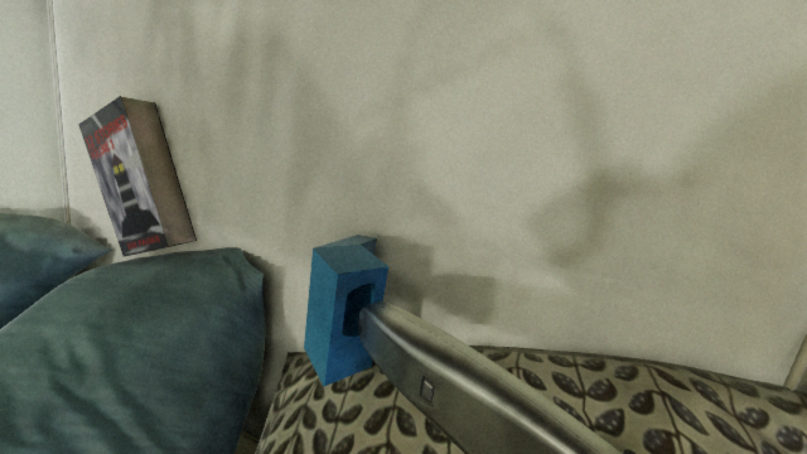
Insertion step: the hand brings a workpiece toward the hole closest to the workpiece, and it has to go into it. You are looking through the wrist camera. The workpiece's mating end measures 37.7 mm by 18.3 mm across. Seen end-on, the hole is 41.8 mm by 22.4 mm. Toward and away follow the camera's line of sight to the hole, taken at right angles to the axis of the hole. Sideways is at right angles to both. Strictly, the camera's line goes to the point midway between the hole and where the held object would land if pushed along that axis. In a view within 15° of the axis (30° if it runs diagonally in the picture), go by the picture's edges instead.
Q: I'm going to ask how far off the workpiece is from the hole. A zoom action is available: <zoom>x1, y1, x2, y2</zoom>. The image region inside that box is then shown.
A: <zoom>280, 204, 530, 454</zoom>
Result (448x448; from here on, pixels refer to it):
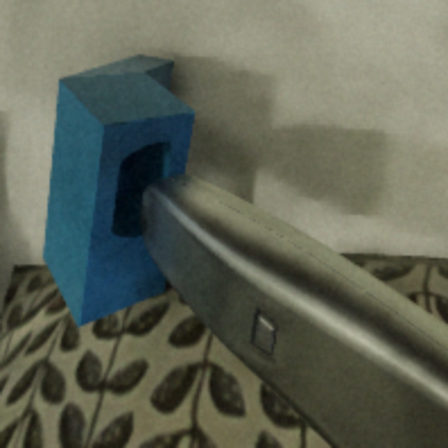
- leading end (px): [151, 201]
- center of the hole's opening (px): [141, 192]
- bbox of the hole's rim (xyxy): [111, 141, 171, 237]
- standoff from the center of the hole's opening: 2.4 mm
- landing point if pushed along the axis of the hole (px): [148, 198]
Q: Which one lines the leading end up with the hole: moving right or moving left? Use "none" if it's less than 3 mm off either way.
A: none
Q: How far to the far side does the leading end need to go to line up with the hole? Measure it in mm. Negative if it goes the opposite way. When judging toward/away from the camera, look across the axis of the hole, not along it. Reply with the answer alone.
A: -5.0
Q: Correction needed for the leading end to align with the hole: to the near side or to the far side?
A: near side
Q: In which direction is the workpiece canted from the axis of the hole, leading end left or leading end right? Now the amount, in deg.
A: left, 6°
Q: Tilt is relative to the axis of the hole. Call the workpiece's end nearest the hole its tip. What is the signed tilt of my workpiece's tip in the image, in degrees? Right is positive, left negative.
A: -6°
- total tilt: 6°
